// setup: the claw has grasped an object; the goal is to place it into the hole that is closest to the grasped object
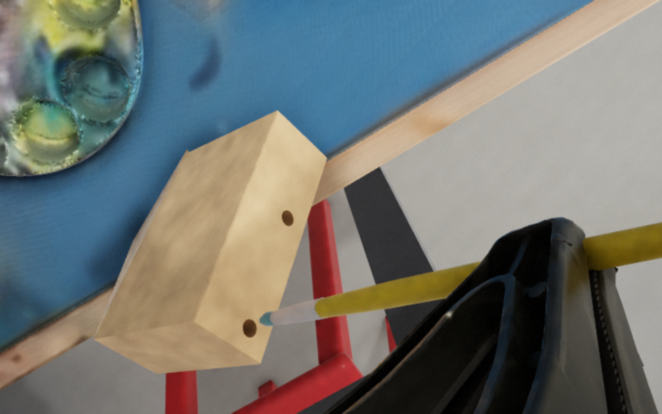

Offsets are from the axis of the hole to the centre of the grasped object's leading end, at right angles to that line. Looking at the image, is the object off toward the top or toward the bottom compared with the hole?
It's off toward the top of the image.
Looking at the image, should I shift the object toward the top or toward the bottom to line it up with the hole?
Shift it toward the bottom of the image.
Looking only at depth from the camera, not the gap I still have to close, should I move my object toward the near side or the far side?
Toward the far side.
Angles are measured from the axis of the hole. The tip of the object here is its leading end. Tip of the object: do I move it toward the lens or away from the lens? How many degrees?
Toward the lens, 20.4°
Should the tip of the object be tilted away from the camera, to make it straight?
No
